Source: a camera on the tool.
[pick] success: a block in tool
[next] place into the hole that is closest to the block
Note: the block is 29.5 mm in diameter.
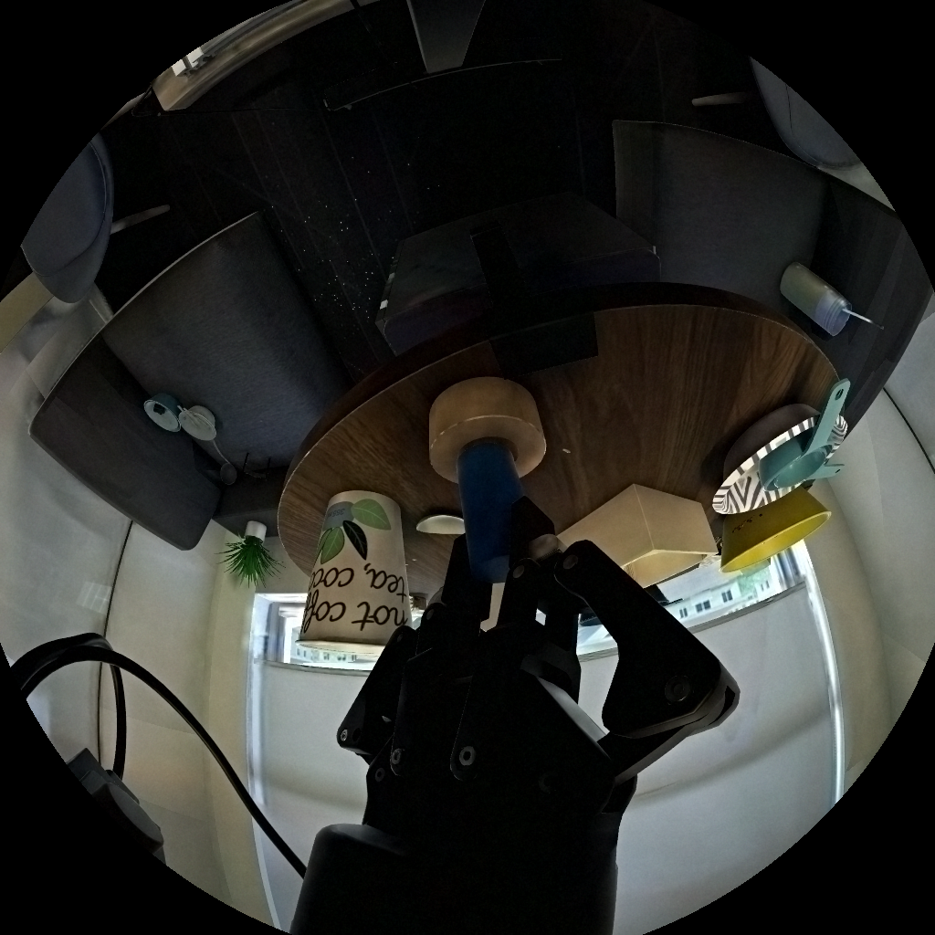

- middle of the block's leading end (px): (484, 462)
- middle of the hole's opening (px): (488, 456)
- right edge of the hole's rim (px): (518, 452)
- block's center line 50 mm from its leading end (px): (502, 550)
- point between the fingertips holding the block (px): (502, 530)
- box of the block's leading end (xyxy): [456, 442, 512, 481]
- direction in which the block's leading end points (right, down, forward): [-0.12, -0.75, 0.65]
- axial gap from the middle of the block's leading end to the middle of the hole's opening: 3.8 mm
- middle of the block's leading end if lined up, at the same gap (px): (489, 462)
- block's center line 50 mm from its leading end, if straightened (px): (494, 555)
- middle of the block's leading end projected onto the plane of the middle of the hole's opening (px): (484, 456)
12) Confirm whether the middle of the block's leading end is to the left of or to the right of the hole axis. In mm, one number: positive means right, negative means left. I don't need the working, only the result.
-2.2
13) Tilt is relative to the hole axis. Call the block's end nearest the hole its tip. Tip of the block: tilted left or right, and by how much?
Left by 4°
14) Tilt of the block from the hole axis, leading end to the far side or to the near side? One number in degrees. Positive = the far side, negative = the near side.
6
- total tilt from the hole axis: 7 deg
